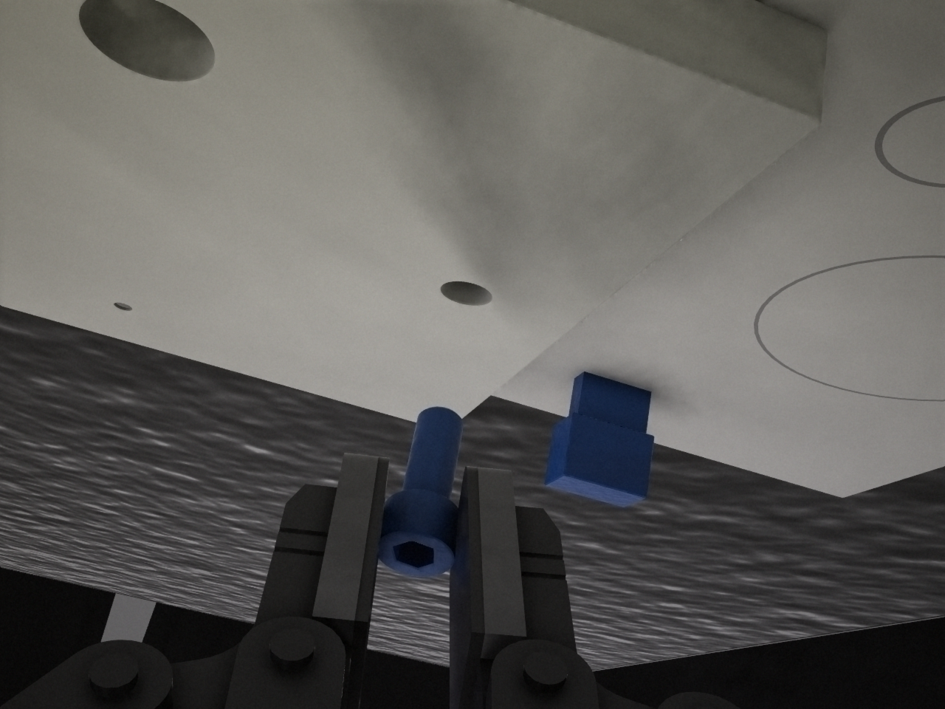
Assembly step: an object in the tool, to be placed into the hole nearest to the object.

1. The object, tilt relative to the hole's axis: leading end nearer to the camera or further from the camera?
further
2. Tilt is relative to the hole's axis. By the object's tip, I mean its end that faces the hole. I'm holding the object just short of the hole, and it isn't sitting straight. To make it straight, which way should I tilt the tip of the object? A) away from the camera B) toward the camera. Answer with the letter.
B
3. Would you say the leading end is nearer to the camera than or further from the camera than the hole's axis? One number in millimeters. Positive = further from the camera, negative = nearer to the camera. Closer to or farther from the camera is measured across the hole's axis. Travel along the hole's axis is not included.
1.7
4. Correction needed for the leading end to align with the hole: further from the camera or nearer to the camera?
nearer
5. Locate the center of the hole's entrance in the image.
[466, 294]
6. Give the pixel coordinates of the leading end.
[440, 420]
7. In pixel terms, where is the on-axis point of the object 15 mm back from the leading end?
[426, 492]
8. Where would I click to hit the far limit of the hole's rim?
[464, 304]
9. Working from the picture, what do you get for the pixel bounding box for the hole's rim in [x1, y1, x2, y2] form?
[441, 282, 491, 305]
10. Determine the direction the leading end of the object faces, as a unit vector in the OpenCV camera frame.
[0.13, -0.72, 0.69]
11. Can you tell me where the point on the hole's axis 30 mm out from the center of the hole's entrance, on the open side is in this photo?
[433, 458]
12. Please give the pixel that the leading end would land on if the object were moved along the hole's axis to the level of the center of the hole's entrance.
[465, 298]
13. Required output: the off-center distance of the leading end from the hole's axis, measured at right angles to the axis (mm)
1.7
